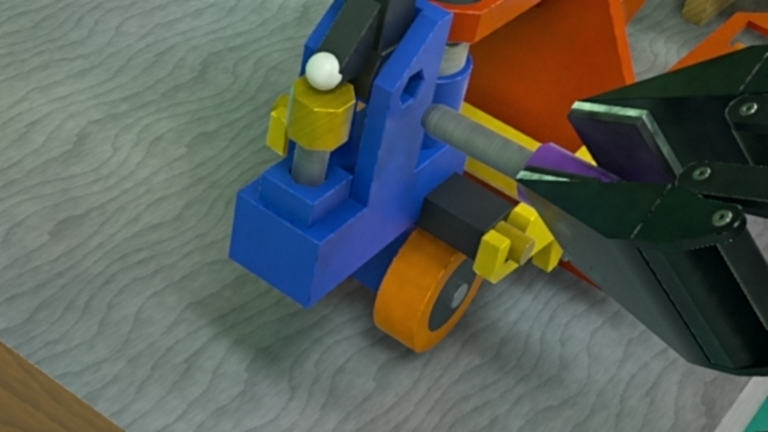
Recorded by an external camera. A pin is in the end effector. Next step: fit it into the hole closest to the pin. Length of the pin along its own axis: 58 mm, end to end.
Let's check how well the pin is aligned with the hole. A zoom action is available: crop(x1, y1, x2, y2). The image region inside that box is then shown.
crop(340, 60, 540, 260)
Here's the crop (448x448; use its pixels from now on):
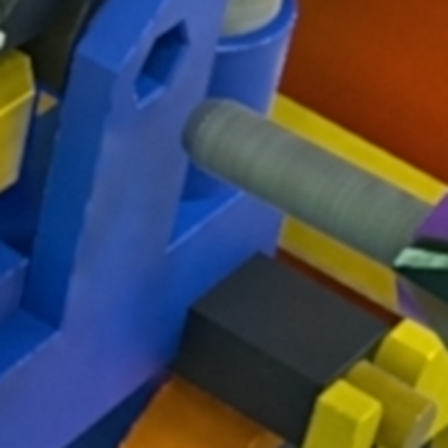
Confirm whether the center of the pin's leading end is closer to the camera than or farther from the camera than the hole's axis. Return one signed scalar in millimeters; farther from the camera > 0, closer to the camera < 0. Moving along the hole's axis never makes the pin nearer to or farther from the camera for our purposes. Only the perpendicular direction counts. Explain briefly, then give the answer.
Leading end at [197, 124], hole at [161, 63]
Gap along the axis ≈ 4.5 mm
Pushed straight in, it lands at [163, 104]
Its miss has a component of 22.3 px farther from the camera
Scale that way ≈ 3.54 px/mm
Offset = 22.3 / 3.54 = 6.3 mm
=> 6.3
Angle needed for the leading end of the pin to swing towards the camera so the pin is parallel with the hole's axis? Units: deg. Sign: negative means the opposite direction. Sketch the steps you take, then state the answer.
If it were straight, the pin would be seen about 69° from end-on
It's seen about 64° from end-on
Its rear end leans 69 - 64 = 5° closer to the camera, so its leading end points farther from the camera
=> 5
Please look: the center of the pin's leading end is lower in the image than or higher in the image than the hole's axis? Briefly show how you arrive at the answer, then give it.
Leading end at [197, 124], hole at [161, 63]
Gap along the axis ≈ 4.5 mm
Pushed straight in, it lands at [163, 104]
Its miss has a component of 34.4 px down in the image
Scale that way ≈ 9.49 px/mm
Offset = 34.4 / 9.49 = 3.6 mm
=> lower
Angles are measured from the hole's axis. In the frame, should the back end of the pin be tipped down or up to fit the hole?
down
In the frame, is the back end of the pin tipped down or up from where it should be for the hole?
up
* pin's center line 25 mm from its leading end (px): [391, 226]
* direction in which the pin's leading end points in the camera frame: [-0.78, -0.45, 0.43]
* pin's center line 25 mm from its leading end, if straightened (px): [392, 238]
